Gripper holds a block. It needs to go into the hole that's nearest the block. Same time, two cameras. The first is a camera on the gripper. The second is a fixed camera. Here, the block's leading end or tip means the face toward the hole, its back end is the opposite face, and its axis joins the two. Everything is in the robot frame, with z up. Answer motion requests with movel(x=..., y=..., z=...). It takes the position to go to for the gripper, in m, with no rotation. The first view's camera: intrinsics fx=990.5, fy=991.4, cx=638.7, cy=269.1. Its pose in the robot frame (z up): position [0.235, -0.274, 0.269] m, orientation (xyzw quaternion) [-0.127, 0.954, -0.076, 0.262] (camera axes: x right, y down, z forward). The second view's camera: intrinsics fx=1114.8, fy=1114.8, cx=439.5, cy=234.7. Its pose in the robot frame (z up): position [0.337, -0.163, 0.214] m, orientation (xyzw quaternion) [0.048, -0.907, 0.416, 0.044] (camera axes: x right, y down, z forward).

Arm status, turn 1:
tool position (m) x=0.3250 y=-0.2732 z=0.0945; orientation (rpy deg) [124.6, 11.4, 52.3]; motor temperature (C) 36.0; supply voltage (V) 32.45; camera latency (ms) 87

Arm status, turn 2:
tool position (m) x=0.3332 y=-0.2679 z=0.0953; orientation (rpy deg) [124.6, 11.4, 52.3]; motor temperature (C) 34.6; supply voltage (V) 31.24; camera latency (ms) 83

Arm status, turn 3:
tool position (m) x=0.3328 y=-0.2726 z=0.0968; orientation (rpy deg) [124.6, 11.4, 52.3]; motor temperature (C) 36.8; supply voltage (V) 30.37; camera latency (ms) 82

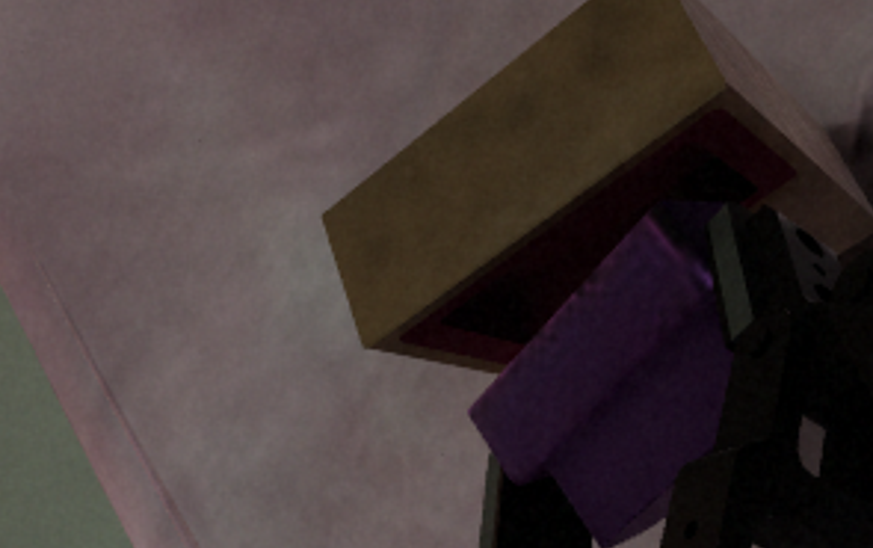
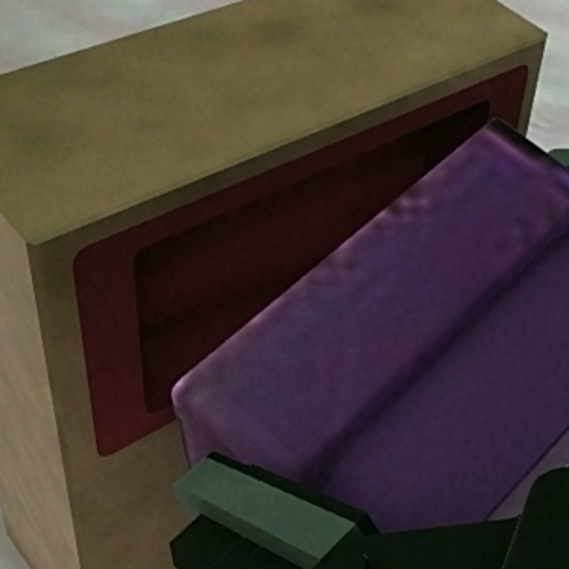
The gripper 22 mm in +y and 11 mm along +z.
movel(x=0.3328, y=-0.2506, z=0.1078)
